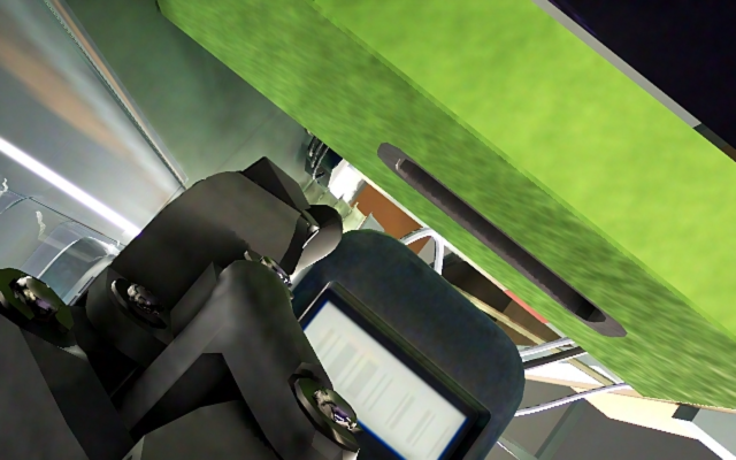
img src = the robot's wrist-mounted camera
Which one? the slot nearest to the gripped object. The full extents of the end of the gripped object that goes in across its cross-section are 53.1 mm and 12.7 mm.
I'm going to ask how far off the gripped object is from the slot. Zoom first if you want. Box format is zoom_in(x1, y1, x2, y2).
zoom_in(290, 30, 720, 460)
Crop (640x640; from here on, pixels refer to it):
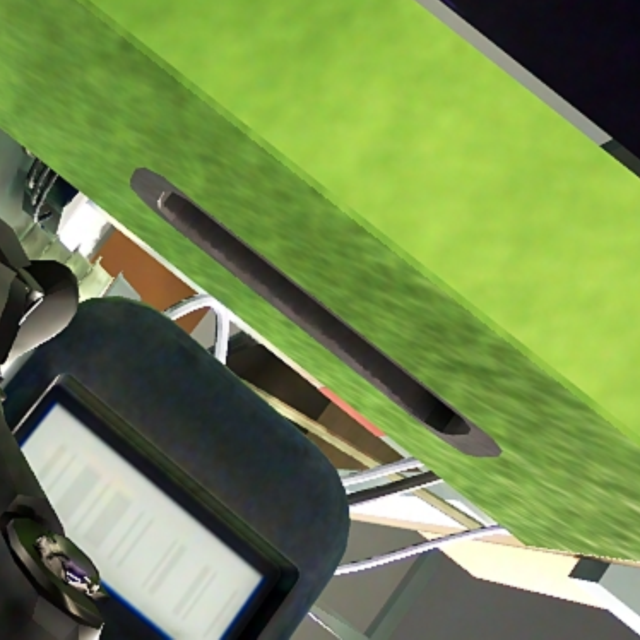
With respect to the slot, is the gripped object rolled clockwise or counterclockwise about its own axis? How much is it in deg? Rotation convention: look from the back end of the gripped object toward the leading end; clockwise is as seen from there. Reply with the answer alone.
clockwise, 8°
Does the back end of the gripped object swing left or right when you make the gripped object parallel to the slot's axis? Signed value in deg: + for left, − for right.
0
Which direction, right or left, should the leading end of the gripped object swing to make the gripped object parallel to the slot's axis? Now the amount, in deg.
0°
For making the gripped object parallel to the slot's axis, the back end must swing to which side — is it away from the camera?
yes
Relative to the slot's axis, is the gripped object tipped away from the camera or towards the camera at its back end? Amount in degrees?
towards, 5°
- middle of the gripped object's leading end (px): (238, 382)
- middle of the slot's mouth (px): (310, 315)
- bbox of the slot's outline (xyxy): [153, 184, 481, 436]
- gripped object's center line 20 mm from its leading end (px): (153, 494)
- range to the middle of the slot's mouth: 17.3 cm
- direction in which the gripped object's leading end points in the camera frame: [0.61, -0.75, 0.26]
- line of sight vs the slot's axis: 75°
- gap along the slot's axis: 14.7 mm
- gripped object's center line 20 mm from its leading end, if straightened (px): (152, 494)
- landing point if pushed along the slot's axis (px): (298, 303)
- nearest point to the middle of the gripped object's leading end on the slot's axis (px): (250, 394)
